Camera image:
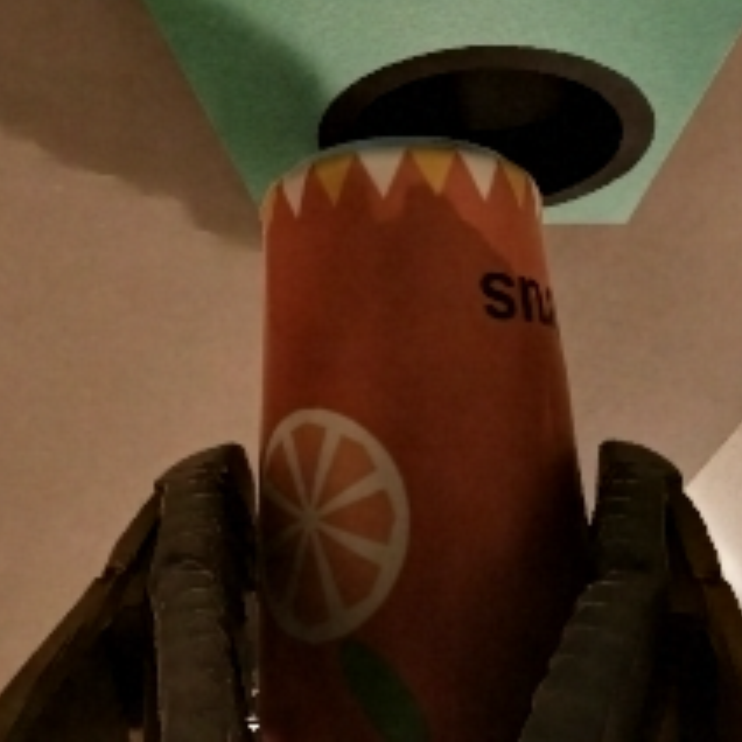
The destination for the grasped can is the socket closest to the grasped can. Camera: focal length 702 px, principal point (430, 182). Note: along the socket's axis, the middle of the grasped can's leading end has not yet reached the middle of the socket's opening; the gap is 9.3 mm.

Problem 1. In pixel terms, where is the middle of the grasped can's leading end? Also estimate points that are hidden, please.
(399, 181)

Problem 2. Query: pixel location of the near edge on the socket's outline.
(492, 67)

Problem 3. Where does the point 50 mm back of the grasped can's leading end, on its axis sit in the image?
(413, 388)

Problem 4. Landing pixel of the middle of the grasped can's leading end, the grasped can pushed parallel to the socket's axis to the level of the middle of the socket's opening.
(400, 149)

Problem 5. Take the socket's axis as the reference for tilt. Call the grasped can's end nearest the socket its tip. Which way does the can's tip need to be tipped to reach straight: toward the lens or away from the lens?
Away from the lens, by 5°.

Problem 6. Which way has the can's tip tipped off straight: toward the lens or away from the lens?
Toward the lens, by 5°.

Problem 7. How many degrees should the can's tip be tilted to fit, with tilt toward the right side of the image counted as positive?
4°

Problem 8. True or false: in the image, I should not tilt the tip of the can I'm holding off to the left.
True
